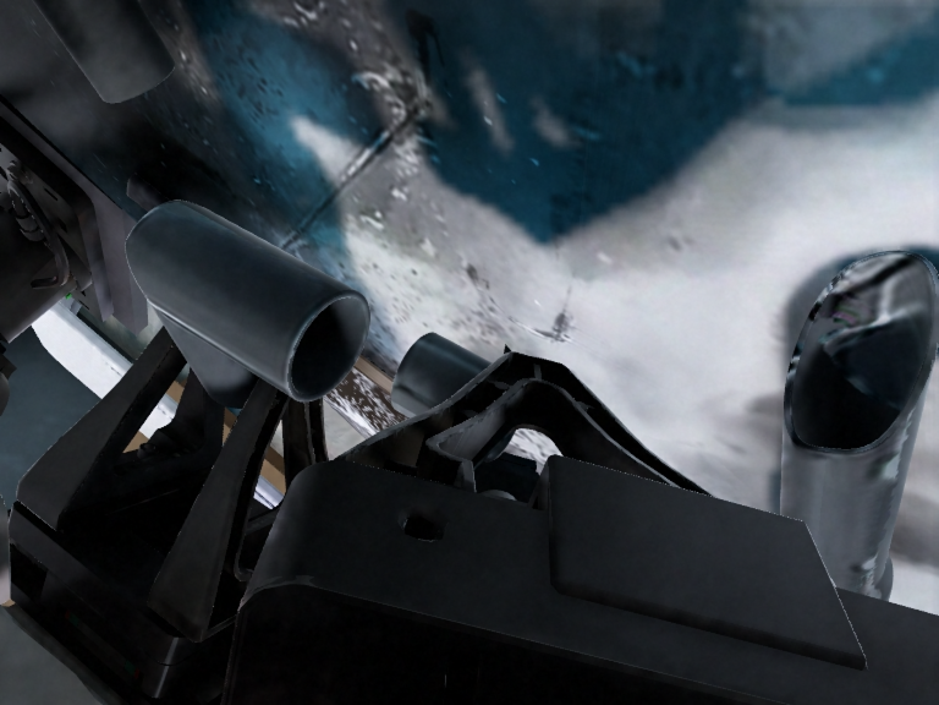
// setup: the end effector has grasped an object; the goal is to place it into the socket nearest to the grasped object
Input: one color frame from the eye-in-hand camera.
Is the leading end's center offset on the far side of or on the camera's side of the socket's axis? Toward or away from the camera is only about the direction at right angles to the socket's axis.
far side

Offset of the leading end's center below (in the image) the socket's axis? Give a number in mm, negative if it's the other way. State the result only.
-4.9

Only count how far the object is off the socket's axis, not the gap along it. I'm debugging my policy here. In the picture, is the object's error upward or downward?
Upward

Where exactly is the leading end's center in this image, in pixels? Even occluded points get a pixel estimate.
(414, 370)

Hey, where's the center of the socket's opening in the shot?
(331, 347)

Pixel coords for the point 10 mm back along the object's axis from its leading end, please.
(451, 390)

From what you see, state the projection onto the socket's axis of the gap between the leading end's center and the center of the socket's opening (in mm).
18.1

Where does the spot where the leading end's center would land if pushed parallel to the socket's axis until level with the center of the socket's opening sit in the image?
(351, 334)

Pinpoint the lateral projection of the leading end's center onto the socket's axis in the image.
(394, 385)

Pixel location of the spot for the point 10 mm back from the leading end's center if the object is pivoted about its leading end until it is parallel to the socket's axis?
(450, 391)
